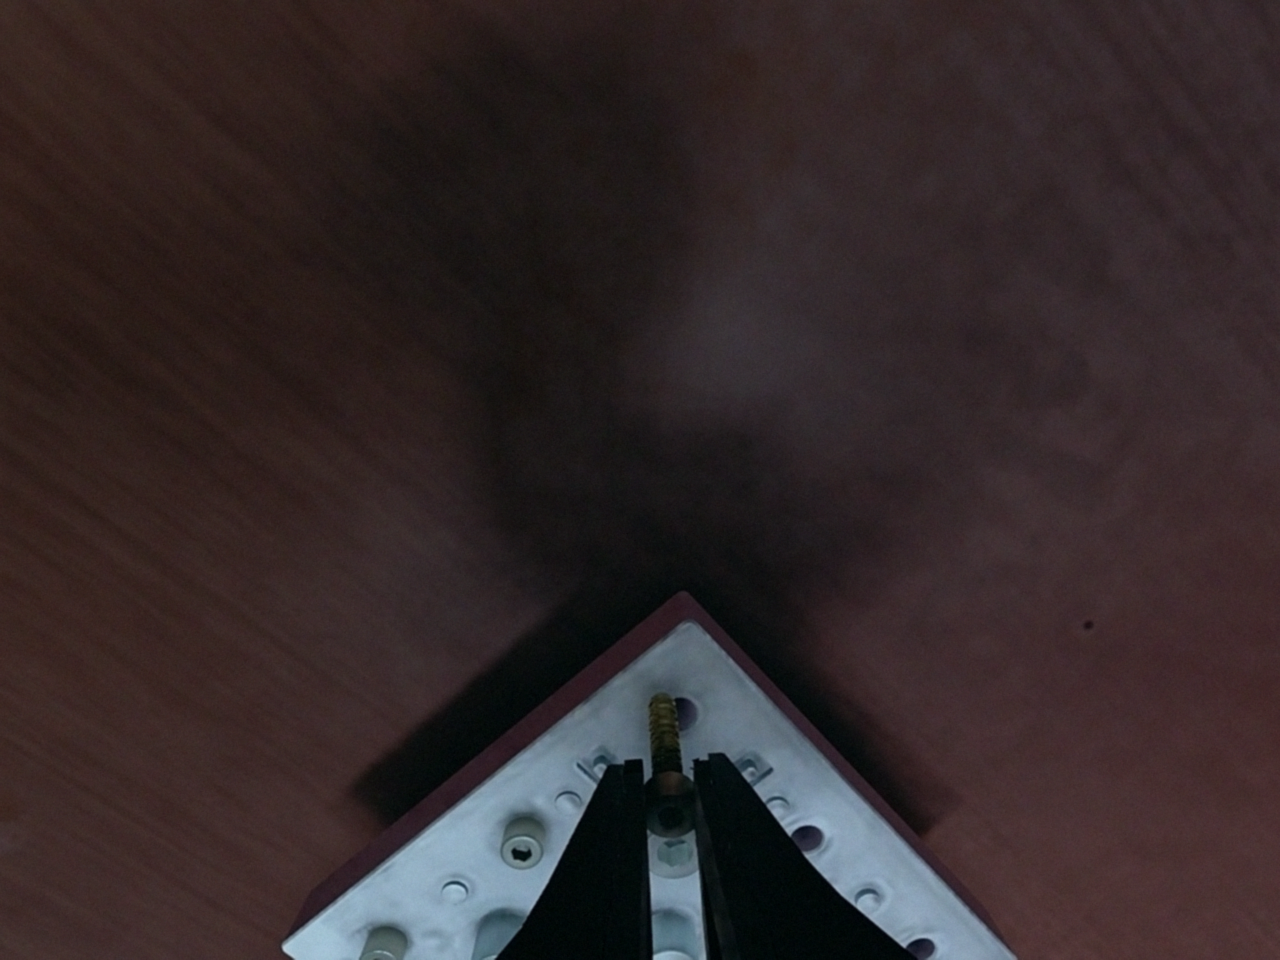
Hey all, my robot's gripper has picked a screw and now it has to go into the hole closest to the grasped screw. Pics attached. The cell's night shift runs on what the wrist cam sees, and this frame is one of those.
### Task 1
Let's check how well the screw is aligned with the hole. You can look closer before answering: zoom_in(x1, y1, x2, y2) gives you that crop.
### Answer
zoom_in(540, 560, 820, 840)
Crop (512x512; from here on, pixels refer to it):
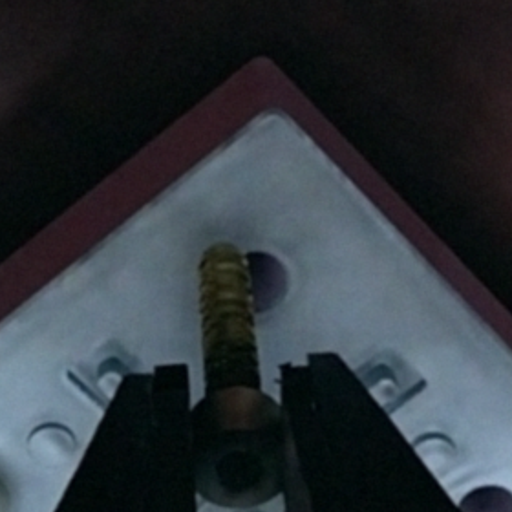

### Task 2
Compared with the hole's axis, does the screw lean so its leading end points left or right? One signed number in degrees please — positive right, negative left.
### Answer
1

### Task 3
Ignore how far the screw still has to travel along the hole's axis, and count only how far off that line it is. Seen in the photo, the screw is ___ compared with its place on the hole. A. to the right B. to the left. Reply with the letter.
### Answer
B

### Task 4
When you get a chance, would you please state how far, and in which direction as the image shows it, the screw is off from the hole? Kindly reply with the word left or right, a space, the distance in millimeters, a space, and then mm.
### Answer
left 2.9 mm

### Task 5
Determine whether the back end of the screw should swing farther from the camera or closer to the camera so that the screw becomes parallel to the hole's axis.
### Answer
closer

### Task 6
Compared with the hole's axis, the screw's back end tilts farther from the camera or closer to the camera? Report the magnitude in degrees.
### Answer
farther, 4°

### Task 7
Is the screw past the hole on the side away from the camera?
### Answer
No
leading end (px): (221, 256)
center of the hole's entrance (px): (254, 282)
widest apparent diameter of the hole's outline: 65 px
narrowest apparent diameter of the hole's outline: 55 px
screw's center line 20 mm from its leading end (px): (235, 422)
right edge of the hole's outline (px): (287, 277)
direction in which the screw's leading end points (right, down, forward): [-0.02, -0.33, 0.94]
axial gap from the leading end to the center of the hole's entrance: 0.19 cm
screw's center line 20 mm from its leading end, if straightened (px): (238, 408)
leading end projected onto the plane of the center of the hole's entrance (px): (220, 244)
